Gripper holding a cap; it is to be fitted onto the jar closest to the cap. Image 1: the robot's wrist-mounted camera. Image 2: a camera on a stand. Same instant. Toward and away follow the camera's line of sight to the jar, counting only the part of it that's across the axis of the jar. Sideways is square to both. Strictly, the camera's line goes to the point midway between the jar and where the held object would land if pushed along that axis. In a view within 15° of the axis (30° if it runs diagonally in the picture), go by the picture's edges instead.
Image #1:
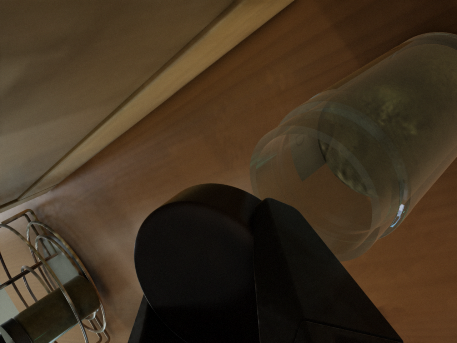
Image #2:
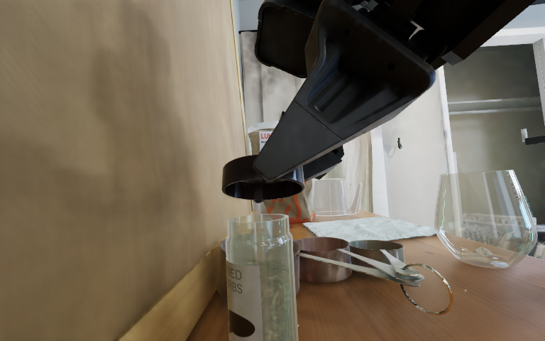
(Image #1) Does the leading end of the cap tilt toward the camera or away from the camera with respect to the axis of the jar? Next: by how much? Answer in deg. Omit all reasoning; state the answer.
Away, 15 degrees
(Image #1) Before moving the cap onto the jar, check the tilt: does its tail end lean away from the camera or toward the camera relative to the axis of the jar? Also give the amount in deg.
Toward, 15 degrees
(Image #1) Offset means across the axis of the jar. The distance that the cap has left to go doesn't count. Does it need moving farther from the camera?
No.
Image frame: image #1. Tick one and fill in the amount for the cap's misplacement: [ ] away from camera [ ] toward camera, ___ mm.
Away from camera, 21.3 mm
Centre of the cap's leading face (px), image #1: [227, 260]
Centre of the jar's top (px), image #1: [308, 196]
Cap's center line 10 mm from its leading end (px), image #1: [208, 281]
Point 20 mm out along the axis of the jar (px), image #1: [259, 237]
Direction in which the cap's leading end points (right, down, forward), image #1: [0.46, -0.35, 0.82]
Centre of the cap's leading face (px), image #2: [263, 190]
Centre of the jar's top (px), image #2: [258, 217]
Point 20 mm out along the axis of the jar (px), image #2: [256, 185]
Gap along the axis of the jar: 16.8 mm
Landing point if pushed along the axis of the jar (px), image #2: [265, 222]
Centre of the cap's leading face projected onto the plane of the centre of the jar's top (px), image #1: [266, 228]
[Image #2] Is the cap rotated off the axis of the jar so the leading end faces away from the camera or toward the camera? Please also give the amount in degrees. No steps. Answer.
Toward, 16 degrees
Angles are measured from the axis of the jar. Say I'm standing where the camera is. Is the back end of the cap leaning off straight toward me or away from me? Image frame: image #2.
Away
